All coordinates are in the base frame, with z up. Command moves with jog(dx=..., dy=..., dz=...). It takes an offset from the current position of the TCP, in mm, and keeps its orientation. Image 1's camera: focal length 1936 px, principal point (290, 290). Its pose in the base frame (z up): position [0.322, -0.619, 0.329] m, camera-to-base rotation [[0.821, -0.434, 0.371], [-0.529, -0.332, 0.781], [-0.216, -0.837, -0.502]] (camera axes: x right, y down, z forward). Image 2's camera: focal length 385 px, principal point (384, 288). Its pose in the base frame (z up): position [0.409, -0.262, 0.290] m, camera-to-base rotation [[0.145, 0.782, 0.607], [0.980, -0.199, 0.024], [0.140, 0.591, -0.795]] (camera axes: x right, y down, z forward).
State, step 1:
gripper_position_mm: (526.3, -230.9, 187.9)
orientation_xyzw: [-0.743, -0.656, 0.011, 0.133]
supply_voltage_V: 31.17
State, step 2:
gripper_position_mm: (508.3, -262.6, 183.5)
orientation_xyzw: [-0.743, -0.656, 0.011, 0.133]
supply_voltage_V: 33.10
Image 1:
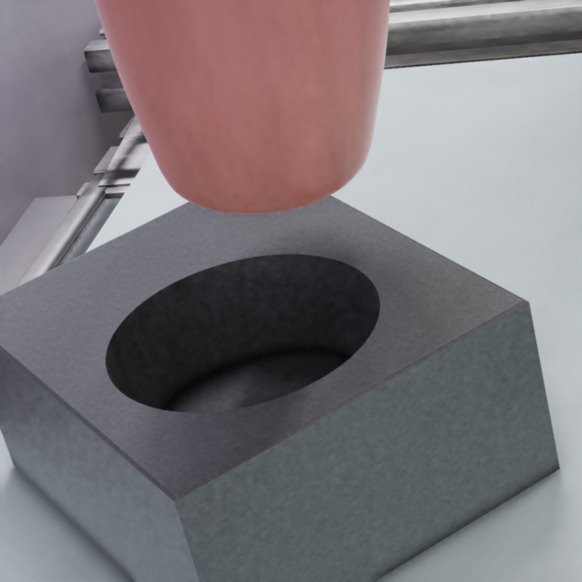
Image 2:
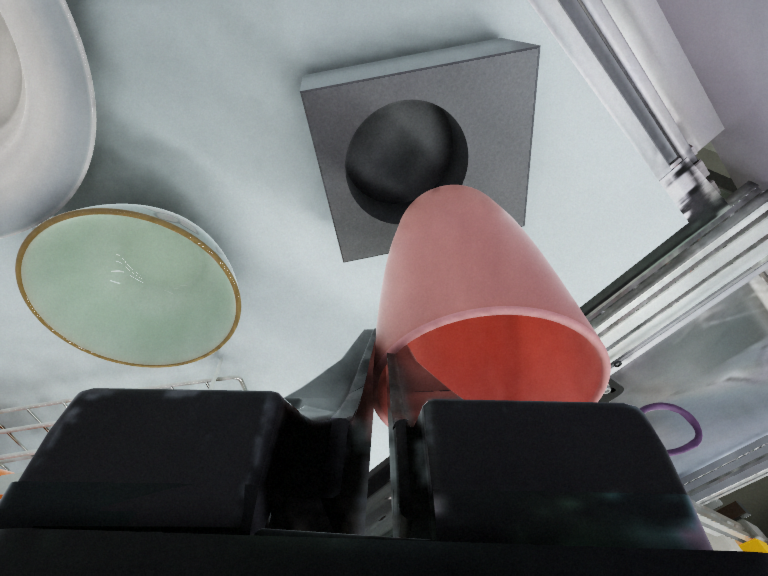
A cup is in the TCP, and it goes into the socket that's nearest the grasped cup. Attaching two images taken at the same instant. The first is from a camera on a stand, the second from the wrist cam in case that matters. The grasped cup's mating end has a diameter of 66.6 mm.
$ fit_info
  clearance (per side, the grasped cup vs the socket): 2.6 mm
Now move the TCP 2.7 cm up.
jog(dx=0.0, dy=0.0, dz=27.0)
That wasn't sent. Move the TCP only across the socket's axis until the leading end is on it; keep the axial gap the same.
jog(dx=-25.2, dy=-13.6, dz=0.0)
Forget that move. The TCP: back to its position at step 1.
jog(dx=18.0, dy=31.7, dz=4.4)
